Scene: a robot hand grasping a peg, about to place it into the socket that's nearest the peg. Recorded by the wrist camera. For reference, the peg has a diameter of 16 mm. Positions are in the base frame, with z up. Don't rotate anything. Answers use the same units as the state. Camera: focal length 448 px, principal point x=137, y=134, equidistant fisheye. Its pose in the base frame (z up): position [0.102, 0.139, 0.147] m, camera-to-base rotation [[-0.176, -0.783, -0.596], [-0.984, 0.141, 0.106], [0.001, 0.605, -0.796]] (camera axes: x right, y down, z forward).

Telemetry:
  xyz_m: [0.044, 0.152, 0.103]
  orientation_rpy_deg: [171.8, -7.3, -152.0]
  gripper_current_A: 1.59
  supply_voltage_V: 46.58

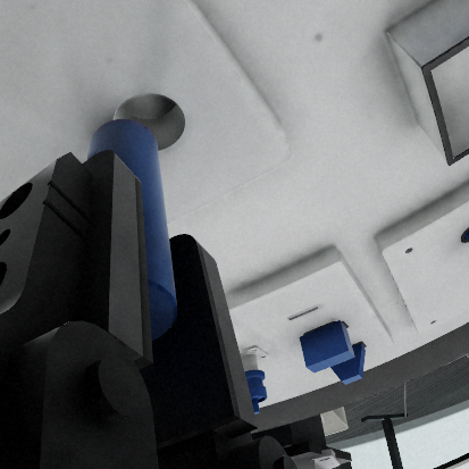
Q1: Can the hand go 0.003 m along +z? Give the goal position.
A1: [0.044, 0.152, 0.106]
